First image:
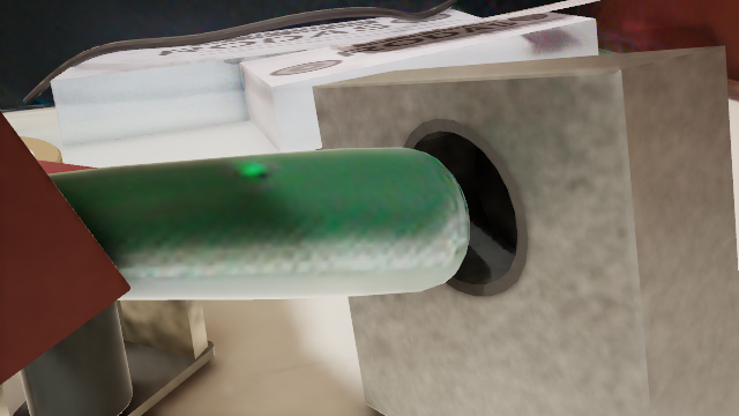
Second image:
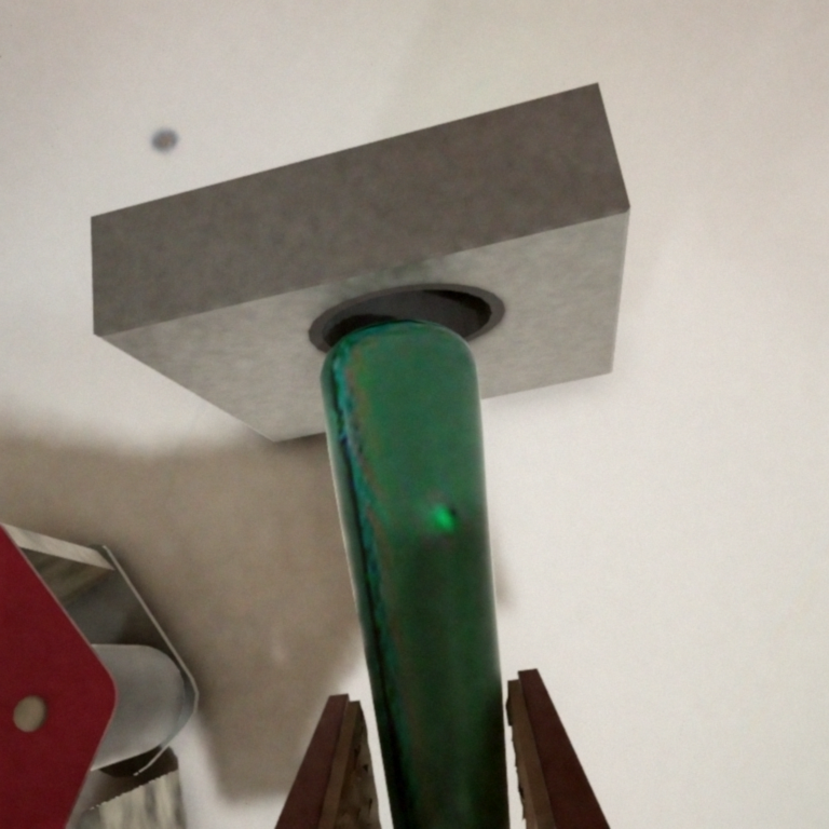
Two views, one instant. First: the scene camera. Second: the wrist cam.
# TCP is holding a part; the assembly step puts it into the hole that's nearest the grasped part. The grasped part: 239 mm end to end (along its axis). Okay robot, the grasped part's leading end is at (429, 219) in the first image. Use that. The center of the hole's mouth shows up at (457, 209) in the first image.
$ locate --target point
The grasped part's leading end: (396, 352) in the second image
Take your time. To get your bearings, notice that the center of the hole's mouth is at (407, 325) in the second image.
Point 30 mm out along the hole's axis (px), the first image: (329, 249)
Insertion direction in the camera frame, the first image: [0.84, -0.24, 0.49]
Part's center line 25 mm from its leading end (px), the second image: (409, 460)
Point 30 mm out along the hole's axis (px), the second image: (429, 465)
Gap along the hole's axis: 0.47 cm
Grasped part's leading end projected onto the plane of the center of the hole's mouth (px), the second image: (392, 331)
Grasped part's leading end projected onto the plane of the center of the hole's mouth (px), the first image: (447, 213)

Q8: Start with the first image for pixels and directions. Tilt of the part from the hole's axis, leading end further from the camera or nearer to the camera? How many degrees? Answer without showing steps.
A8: 4.4 deg further

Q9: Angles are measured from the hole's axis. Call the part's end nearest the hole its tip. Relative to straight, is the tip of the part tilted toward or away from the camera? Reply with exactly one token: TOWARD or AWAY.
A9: AWAY

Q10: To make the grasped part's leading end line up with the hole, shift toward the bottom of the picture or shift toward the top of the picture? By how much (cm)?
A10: 0.03 cm up

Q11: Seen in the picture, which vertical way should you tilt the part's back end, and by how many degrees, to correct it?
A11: Down, 11.4°

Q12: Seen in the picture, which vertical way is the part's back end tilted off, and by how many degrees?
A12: Up, 11.4°

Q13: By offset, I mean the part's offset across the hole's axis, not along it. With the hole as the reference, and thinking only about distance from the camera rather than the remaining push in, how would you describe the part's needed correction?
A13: Closer to the camera

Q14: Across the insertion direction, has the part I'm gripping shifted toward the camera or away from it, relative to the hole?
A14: It has shifted away from the camera.

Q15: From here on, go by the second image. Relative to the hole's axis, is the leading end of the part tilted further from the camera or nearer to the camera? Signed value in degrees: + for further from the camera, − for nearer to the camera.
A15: +12.1

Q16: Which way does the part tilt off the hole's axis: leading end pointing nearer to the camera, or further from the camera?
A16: Further
